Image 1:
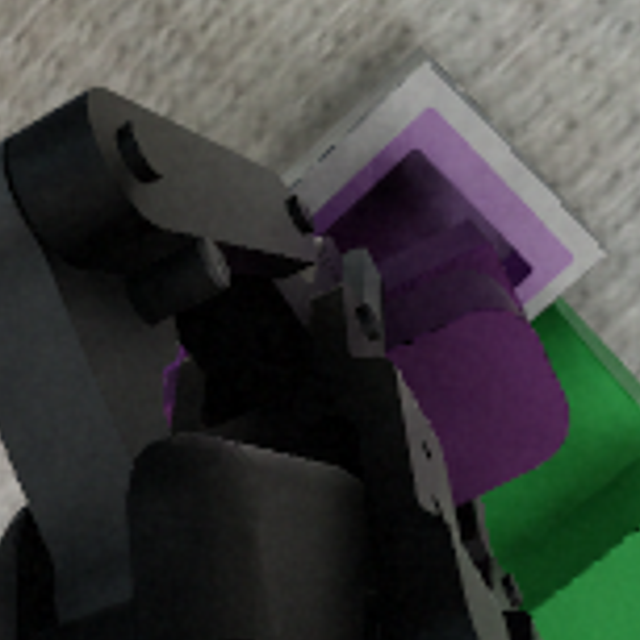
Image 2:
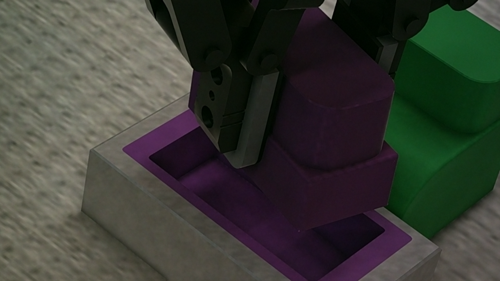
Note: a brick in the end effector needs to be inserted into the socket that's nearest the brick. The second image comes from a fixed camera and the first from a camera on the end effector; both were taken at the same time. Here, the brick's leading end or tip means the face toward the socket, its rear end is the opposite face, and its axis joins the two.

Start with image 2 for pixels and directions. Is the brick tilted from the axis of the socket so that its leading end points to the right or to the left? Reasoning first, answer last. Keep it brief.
Leading end at (285, 154)
30 mm back along its center line: (300, 70)
If it were straight, that would be at (304, 75)
The difference has a component of 6.0 px to the left
At about 3.57 px/mm, that's 6.0 / 3.57 = 1.7 mm
Its rear end leans asin(1.7 / 30) = 3° that way, so its leading end points to the right
=> Right
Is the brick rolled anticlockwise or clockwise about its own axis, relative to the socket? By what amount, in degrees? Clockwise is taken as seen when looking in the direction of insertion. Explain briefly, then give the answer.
Across its leading end, its midline runs from (240, 166) to (329, 141)
Matched to the socket, that would run from (250, 175) to (318, 133)
So it's rolled about 17° clockwise
=> Clockwise, 17°
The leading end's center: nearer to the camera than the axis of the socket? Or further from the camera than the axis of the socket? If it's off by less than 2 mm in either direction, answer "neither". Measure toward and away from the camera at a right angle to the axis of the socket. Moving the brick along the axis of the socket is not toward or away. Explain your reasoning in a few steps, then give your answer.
Image 2: leading end at (285, 154), socket at (266, 193)
Image 1: leading end at (353, 365), socket at (353, 321)
Let g be the gap along the axis, d the offset away from image 2's camera, and s the offset to the right in image 2
s ≈ 2.6 mm
In image 2 it looks 12.5 mm out along the axis: 0.73 g + 0.68 d = 12.5
In image 1 it looks 0.2 mm across the axis (right is positive): 0.98 d - 0.22 s = 0.2
Solving: g = 16.4 mm, d = 0.8 mm
=> neither
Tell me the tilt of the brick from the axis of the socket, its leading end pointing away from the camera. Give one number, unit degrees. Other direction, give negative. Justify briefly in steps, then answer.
If it were straight, the brick would be seen about 49° from end-on
It's seen about 53° from end-on
Its rear end leans 53 - 49 = 4° further from the camera, so its leading end points nearer to the camera
=> -4
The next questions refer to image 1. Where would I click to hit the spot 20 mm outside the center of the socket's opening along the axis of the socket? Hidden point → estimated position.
(353, 359)
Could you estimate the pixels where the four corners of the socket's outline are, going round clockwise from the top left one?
(178, 371), (415, 145), (536, 270), (299, 478)
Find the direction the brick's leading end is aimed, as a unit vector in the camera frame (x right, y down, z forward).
[-0.07, -0.34, 0.94]
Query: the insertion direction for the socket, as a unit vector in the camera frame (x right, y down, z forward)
[0.01, -0.38, 0.93]
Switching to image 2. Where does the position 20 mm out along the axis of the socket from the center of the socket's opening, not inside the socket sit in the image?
(278, 144)
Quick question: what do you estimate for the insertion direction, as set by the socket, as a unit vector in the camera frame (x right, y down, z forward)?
[-0.17, 0.73, 0.66]
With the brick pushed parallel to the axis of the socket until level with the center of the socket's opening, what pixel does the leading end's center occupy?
(275, 194)
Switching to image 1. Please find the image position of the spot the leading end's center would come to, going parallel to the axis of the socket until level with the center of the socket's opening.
(354, 334)
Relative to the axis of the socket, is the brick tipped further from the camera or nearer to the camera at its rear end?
Nearer
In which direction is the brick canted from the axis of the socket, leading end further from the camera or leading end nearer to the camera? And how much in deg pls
Further, 2°
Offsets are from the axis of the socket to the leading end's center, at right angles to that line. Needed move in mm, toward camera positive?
2.7 mm
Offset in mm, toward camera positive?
-2.7 mm
